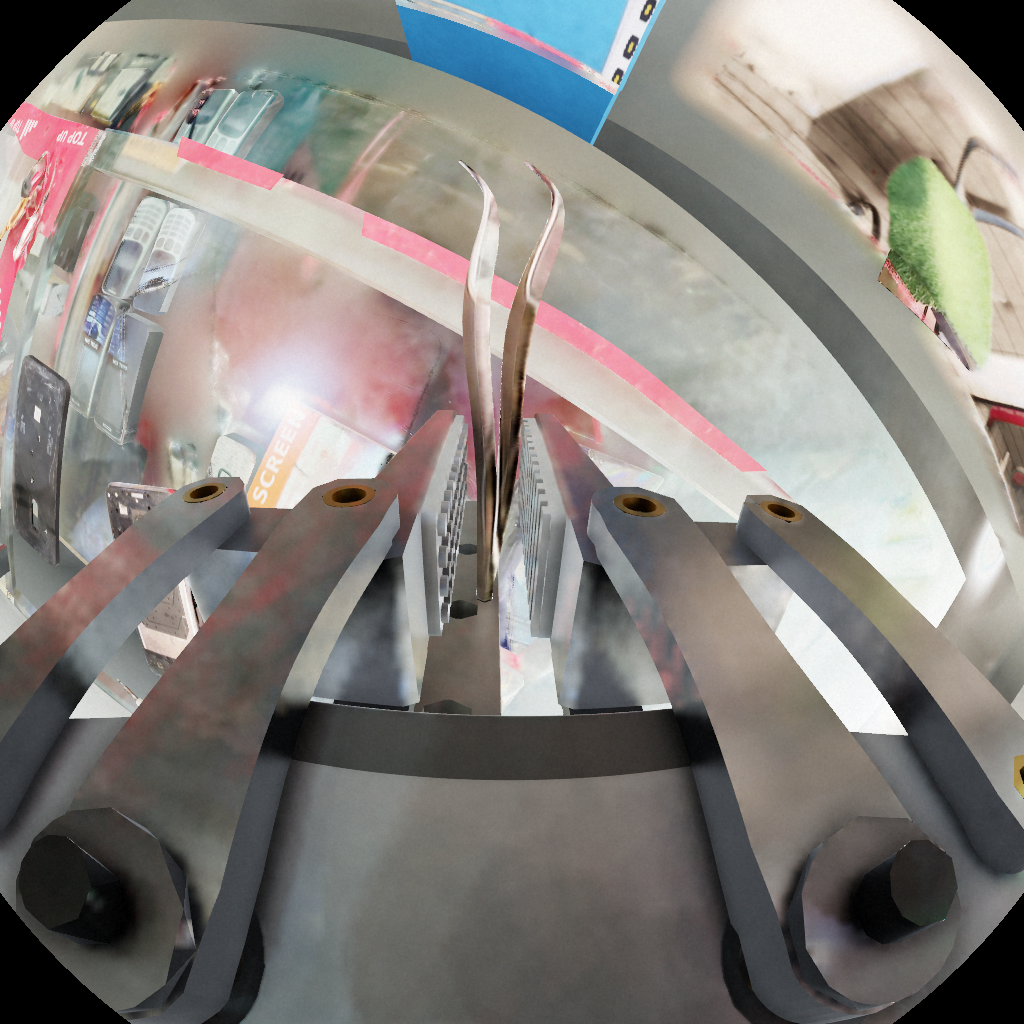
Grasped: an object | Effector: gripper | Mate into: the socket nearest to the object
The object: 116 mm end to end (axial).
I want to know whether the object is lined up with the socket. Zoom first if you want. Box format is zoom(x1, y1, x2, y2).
zoom(400, 480, 570, 650)
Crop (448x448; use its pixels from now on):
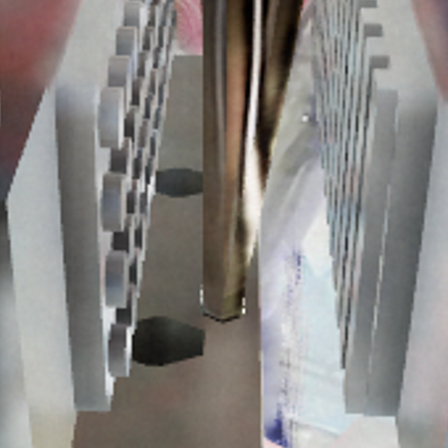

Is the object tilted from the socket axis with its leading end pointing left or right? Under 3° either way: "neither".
neither

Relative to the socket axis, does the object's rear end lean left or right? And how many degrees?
1° right

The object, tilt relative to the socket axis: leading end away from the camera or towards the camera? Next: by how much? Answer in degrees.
10° away

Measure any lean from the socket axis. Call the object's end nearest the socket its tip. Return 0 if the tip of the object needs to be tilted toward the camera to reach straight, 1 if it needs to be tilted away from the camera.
0

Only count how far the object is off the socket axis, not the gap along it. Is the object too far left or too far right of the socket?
right

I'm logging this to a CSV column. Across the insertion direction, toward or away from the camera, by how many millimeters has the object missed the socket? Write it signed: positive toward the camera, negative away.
-5.2
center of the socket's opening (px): (157, 340)
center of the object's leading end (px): (221, 308)
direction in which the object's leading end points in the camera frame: [-0.09, 0.87, 0.49]
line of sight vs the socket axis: 58°
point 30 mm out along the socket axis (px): (160, 81)
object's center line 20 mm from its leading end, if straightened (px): (228, 145)
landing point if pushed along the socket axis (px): (221, 318)
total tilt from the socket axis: 10°
